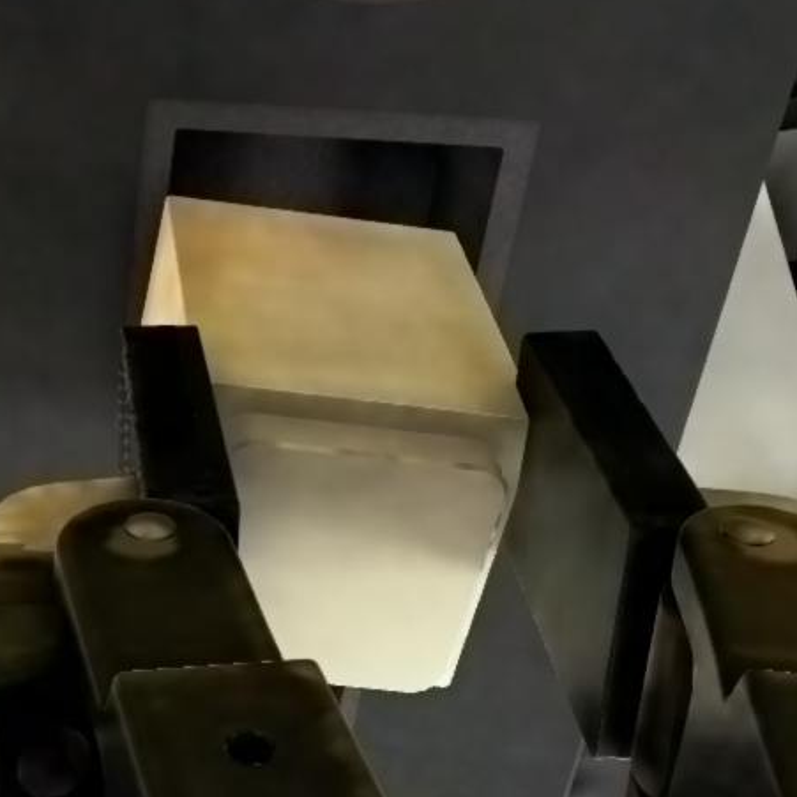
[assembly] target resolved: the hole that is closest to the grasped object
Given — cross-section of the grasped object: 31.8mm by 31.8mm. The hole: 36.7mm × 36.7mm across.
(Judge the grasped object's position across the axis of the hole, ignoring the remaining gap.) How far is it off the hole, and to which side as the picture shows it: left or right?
5 mm to the left

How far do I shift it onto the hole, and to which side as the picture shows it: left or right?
5 mm to the right

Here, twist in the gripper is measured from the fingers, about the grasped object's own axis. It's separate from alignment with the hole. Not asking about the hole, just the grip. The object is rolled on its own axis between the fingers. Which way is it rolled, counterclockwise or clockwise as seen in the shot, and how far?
Clockwise, 8°

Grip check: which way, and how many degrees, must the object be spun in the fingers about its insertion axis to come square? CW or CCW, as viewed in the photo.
CCW 8°

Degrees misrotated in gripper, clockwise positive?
+8°

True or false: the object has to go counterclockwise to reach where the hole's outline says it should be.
True.

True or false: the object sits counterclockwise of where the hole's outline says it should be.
False.
